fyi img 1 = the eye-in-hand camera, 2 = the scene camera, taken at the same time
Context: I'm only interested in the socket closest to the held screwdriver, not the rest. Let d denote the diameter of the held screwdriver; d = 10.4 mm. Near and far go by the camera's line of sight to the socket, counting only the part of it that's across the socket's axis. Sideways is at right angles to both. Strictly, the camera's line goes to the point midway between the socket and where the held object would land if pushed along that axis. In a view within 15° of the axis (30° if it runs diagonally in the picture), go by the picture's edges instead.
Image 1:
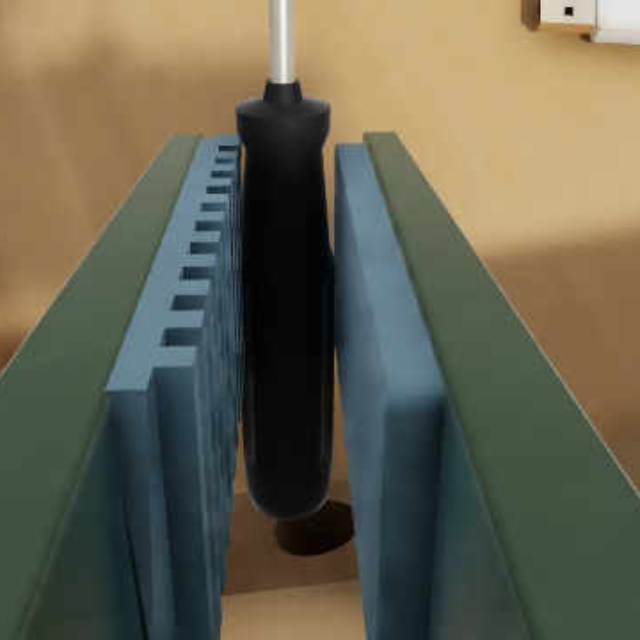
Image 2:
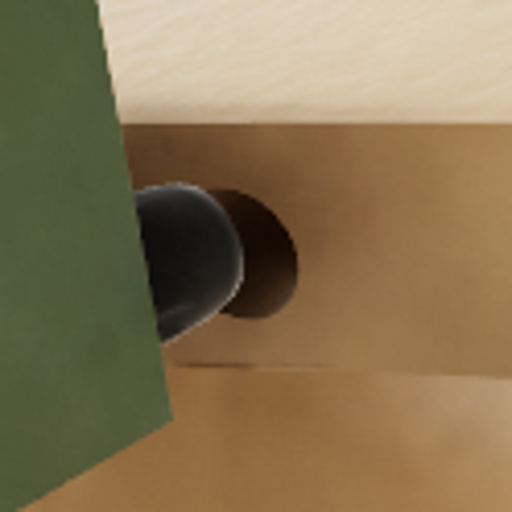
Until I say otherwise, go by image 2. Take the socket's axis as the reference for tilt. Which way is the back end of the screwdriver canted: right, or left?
It's canted left.
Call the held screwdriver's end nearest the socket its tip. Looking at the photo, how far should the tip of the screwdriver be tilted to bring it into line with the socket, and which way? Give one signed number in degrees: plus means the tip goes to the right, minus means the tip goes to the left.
-13°
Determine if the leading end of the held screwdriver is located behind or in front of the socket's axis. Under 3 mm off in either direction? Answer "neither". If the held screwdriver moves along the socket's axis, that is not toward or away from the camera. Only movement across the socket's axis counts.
In front
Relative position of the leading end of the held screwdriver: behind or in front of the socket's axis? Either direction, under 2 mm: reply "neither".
In front
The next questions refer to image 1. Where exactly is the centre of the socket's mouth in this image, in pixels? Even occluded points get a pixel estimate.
(316, 526)
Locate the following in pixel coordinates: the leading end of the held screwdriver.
(289, 498)
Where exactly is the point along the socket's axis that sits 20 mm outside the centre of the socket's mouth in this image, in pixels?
(288, 382)
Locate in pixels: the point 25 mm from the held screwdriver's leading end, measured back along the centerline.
(286, 313)
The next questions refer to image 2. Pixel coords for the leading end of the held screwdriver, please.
(201, 243)
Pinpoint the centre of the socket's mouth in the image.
(234, 255)
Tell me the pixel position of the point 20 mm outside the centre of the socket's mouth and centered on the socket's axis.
(113, 380)
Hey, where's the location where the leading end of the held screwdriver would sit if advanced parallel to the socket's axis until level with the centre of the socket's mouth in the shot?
(243, 202)
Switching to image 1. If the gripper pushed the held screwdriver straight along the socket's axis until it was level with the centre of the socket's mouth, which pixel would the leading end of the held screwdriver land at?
(299, 551)
